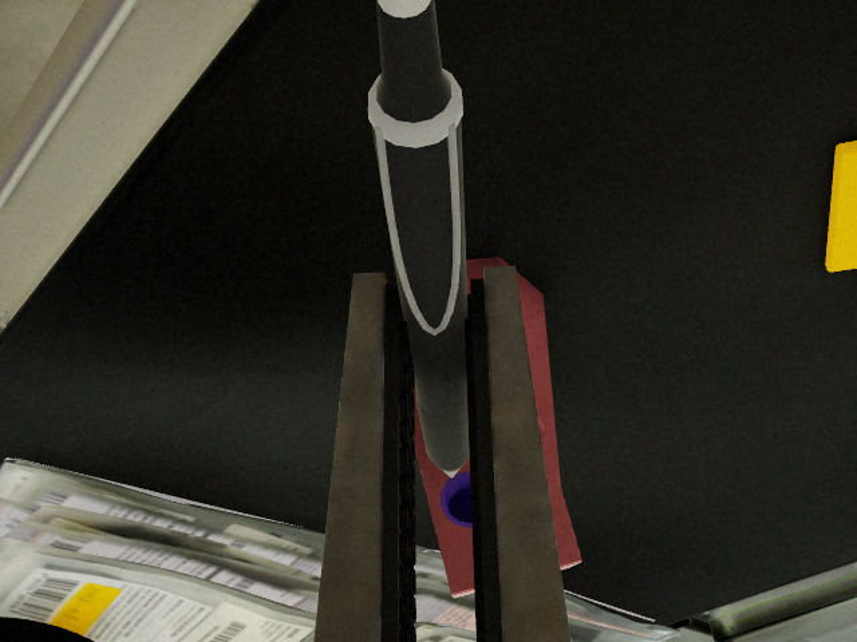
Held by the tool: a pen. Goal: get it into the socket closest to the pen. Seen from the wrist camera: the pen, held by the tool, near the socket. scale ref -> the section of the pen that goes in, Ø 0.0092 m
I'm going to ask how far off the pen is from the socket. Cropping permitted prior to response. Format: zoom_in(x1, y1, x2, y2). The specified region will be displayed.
zoom_in(390, 410, 530, 550)
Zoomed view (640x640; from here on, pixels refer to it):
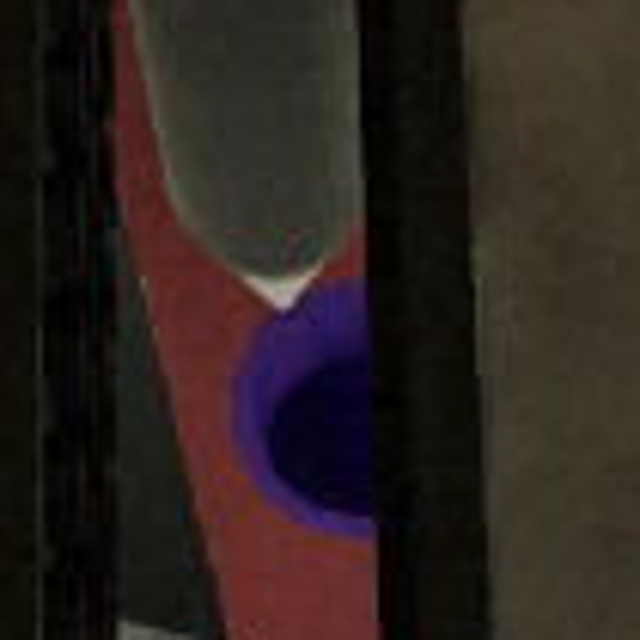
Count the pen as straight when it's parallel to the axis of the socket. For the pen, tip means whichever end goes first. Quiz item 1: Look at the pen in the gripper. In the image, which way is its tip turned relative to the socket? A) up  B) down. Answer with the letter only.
B
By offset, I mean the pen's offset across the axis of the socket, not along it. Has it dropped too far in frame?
No
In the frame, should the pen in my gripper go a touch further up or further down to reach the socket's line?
down
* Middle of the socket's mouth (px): (357, 407)
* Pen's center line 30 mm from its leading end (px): (261, 92)
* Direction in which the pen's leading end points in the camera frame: [0.05, 0.43, 0.90]
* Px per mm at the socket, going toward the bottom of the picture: 20.7
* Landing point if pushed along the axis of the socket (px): (286, 322)
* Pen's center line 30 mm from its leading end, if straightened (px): (265, 203)
